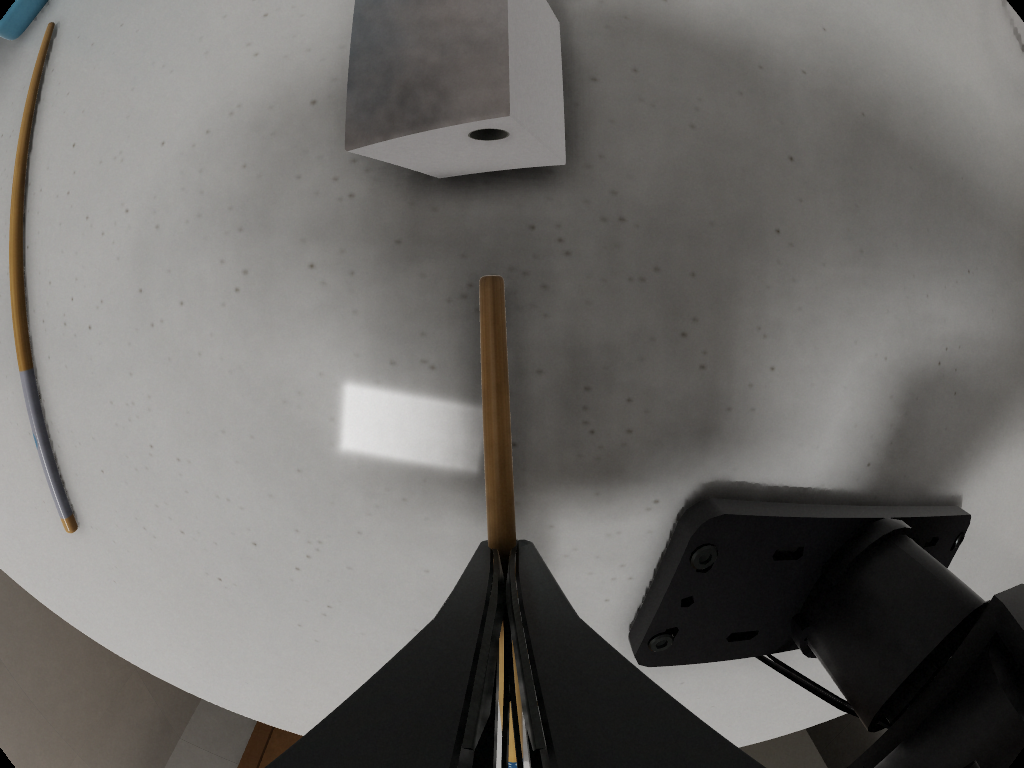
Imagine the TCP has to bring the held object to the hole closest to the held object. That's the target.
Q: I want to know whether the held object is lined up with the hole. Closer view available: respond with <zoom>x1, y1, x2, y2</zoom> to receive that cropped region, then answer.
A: <zoom>270, 60, 690, 480</zoom>
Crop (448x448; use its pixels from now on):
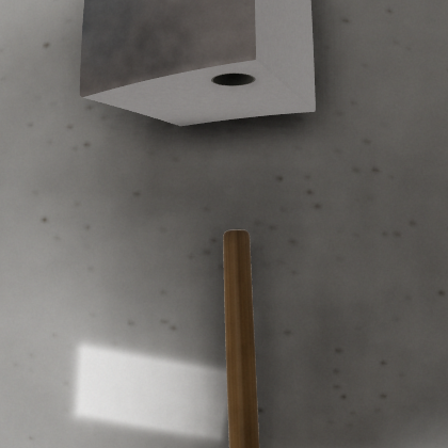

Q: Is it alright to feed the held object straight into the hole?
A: No. Tilt the held object's rear end 2 degrees toward the viewer, pivoting on its leading end. Shift the held object 2.1 mm away from the viewer. Then slide it straight in.

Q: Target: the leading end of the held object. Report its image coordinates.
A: (236, 229)

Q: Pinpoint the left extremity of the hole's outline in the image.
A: (212, 80)

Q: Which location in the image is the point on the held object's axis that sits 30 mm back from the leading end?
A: (242, 405)

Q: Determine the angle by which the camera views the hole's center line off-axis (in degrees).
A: 72 degrees

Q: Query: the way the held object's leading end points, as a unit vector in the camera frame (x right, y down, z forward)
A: [-0.02, -0.95, -0.30]

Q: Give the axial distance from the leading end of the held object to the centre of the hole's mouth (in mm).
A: 25.3 mm

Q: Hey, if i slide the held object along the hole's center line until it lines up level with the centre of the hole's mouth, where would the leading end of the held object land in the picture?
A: (233, 75)
